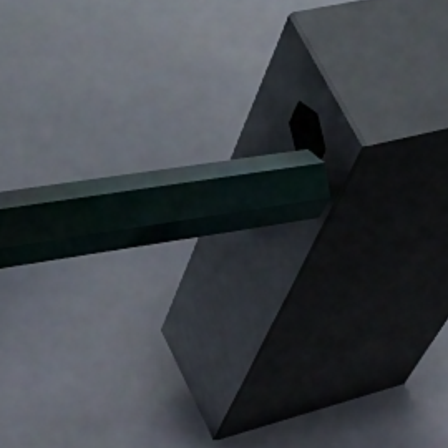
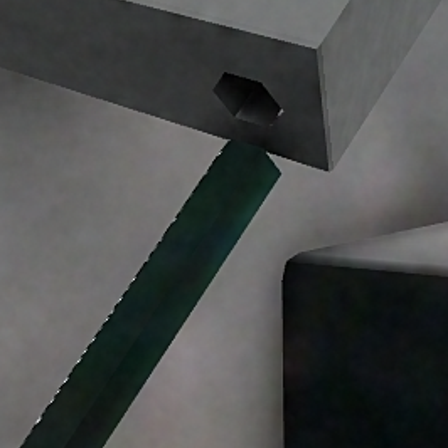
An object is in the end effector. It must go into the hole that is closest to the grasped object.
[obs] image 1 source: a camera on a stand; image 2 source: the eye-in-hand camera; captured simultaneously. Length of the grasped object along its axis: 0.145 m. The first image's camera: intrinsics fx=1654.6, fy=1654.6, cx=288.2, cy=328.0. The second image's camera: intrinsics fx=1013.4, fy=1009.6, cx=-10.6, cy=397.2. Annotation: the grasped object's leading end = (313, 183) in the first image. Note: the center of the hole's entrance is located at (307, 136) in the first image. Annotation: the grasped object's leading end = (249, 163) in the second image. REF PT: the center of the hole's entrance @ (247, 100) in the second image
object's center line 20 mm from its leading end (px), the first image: (154, 207)
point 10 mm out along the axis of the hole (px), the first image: (232, 152)
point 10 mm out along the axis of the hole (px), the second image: (199, 172)
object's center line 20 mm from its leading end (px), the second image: (158, 300)
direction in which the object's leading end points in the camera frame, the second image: [0.55, -0.80, 0.23]
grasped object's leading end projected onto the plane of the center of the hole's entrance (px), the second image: (262, 143)
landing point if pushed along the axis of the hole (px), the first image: (335, 178)
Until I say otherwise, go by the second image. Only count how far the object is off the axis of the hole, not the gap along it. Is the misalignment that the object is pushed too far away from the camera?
Yes
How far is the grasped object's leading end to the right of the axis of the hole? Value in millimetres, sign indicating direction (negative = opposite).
4.0
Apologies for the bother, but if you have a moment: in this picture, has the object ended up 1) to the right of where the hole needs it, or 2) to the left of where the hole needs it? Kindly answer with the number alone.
1
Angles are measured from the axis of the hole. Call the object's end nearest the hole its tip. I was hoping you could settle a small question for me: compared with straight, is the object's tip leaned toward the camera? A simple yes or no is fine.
No
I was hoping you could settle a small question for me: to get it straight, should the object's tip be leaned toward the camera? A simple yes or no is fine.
Yes
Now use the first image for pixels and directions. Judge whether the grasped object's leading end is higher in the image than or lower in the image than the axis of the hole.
lower
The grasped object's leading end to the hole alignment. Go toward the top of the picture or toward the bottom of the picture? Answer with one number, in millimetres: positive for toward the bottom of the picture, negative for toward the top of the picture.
-5.6
